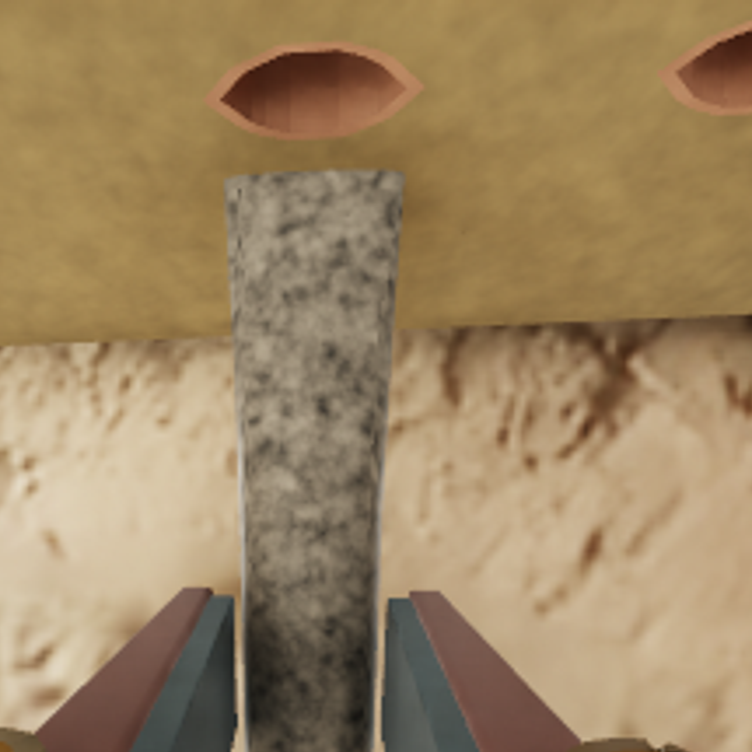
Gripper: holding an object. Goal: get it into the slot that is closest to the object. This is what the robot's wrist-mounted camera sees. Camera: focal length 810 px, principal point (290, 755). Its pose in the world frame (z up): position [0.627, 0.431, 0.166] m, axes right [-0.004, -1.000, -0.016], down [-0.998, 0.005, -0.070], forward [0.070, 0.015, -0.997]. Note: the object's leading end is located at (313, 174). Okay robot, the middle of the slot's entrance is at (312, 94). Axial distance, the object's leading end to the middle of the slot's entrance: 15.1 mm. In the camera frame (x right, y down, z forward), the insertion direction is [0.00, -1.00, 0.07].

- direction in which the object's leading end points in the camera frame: [0.01, -1.00, -0.09]
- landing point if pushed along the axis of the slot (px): (312, 67)
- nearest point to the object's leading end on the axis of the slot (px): (313, 197)
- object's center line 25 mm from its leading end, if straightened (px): (314, 356)
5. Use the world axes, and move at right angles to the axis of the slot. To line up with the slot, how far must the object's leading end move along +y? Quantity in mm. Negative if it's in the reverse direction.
-0.1
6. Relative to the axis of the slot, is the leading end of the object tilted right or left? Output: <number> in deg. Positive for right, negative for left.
1
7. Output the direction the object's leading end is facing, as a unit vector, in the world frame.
[0.99, -0.01, 0.16]
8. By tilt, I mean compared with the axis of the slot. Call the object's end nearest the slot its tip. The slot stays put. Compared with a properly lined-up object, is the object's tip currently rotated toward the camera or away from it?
The tip is rotated 9° toward the camera.
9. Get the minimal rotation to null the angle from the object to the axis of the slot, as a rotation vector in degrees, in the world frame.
[0, 9, 1]
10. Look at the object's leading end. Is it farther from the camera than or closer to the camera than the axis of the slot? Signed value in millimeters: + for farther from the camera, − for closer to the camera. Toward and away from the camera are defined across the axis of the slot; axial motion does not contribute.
-4.0
